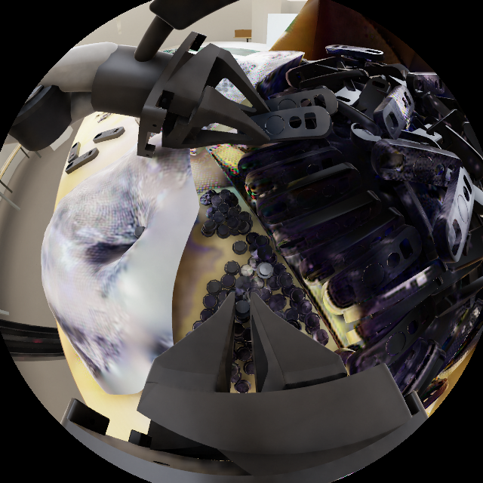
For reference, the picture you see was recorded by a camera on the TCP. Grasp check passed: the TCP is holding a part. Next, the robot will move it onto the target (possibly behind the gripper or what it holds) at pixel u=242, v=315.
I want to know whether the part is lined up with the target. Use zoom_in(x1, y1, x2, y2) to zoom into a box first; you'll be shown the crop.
zoom_in(200, 240, 300, 340)
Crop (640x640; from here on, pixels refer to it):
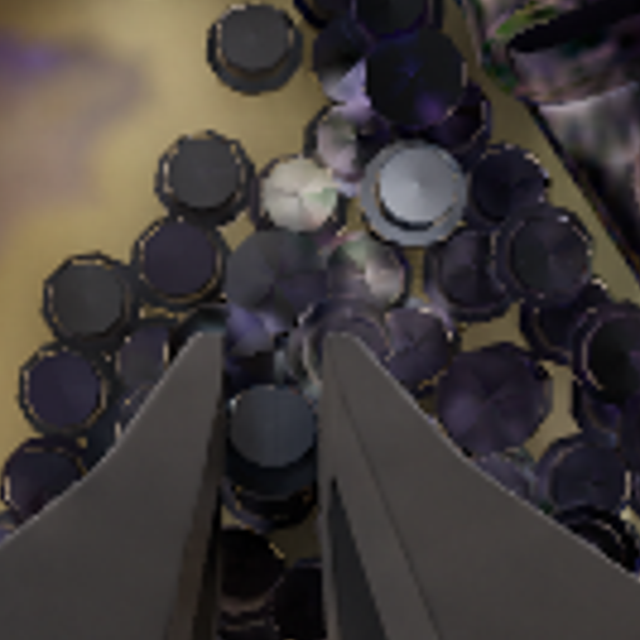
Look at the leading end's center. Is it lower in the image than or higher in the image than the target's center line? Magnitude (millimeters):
Higher, 4.2 mm
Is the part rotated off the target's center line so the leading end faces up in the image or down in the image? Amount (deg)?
Down, 21 degrees
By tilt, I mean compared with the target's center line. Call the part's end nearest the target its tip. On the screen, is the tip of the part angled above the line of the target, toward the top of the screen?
No
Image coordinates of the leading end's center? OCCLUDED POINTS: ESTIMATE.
[270, 443]
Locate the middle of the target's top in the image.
[270, 479]
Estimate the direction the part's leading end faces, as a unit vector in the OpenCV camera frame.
[-0.03, 0.70, 0.72]
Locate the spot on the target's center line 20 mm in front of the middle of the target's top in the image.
[268, 483]
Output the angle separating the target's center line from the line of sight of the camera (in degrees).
1 degree
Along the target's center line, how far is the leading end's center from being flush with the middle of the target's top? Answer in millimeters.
Can't tell exactly from nearly end-on: roughly 0 to 13 mm. A side view would settle it.
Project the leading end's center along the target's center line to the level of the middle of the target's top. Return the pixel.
[271, 444]
